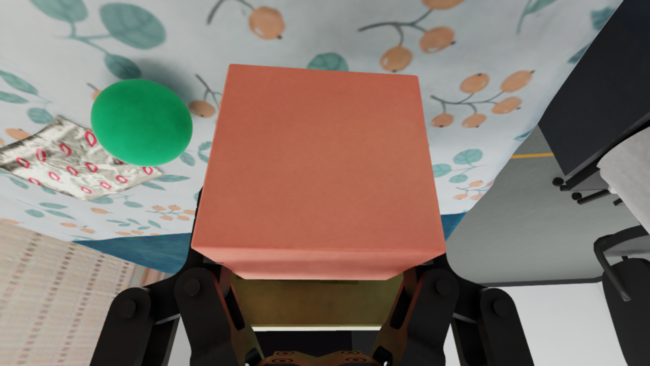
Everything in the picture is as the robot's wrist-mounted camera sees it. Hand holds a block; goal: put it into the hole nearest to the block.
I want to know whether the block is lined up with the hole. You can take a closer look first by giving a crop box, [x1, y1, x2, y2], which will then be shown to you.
[100, 26, 440, 366]
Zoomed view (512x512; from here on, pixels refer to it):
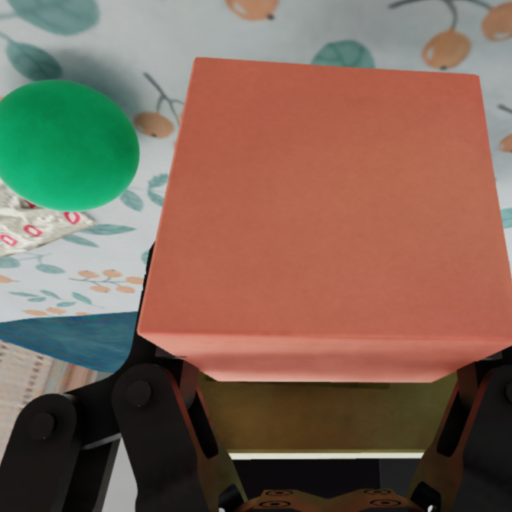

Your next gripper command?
Tilt the block's tail end 15.8° right and 5.0° toward the top of the picture, pivoting on its leading end. Shift the block 3.8 mm toward the top of the picture. Then slide it straight in.

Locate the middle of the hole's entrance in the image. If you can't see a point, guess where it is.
(305, 299)

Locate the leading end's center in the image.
(327, 283)

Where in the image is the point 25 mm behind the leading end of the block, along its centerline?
(331, 257)

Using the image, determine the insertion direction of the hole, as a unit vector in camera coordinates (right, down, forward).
[-0.35, 0.47, 0.81]

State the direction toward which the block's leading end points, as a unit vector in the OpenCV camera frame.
[-0.08, 0.43, 0.90]

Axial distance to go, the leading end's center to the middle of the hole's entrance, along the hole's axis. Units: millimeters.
26.8 mm

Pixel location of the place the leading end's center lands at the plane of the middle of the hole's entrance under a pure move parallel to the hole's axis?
(306, 308)

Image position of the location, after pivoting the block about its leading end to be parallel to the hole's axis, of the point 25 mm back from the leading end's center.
(353, 252)
